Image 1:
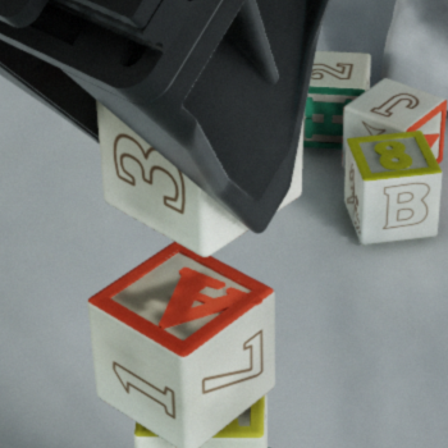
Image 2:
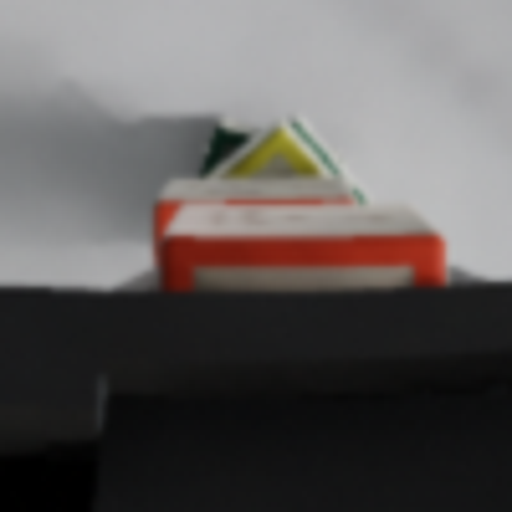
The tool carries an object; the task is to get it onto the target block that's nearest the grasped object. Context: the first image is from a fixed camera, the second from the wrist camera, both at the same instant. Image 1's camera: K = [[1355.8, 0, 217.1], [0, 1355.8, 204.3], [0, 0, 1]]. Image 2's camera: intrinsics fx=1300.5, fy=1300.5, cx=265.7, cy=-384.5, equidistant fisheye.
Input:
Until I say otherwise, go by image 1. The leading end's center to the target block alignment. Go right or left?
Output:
Left
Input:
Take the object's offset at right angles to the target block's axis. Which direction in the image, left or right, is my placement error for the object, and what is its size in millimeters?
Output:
Right, 5.7 mm
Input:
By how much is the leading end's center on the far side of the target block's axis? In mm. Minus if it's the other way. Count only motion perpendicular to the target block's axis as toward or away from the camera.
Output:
-1.8
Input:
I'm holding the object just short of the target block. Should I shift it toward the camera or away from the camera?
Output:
I should shift it away from the camera.
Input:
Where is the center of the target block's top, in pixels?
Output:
(181, 293)
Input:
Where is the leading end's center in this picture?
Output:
(202, 199)
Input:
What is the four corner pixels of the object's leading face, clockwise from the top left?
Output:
(101, 202), (200, 144), (304, 196), (205, 262)
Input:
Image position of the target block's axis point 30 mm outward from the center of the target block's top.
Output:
(174, 181)
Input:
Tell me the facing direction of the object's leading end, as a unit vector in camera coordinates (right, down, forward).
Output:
[0.02, 0.81, 0.58]
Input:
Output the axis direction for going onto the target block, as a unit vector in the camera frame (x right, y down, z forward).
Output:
[0.03, 0.82, 0.58]
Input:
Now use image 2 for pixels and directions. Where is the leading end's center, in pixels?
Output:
(296, 315)
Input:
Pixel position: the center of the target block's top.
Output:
(258, 297)
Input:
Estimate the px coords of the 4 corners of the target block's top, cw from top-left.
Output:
(152, 198), (361, 196), (363, 390), (155, 392)
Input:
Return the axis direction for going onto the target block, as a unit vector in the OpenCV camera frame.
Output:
[0.01, 0.32, 0.95]
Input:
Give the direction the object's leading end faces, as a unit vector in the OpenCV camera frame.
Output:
[0.00, 0.32, 0.95]
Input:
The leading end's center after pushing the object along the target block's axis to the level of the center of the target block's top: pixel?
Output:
(294, 279)
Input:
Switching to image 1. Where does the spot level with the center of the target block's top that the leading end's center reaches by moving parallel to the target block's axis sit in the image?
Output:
(207, 297)
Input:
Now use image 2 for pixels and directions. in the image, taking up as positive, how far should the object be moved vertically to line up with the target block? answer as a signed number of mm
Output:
-2.8 mm
